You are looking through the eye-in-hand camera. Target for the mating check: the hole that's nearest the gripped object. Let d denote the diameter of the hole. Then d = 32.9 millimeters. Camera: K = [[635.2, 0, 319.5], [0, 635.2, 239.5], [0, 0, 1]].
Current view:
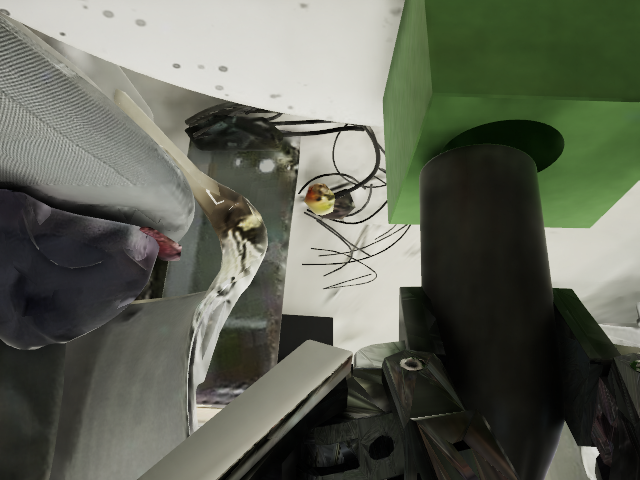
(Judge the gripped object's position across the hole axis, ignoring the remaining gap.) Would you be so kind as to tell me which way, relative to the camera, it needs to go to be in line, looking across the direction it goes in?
Toward the camera

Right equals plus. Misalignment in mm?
-6.9 mm

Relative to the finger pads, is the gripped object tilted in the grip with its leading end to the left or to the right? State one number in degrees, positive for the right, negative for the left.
0

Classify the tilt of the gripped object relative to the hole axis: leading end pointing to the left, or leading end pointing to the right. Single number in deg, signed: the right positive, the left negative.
+2

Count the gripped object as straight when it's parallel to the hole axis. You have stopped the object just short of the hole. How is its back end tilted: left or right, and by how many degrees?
Left, 2°
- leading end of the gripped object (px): (476, 172)
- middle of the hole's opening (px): (500, 154)
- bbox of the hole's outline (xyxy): [439, 119, 564, 184]
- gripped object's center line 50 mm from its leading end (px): (489, 350)
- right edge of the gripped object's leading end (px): (536, 165)
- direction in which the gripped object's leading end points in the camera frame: [0.03, -0.91, 0.40]
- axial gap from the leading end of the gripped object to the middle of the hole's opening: 3.0 mm
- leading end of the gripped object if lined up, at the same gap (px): (501, 164)
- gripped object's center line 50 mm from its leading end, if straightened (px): (496, 350)
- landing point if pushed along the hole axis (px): (475, 163)
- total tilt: 2°
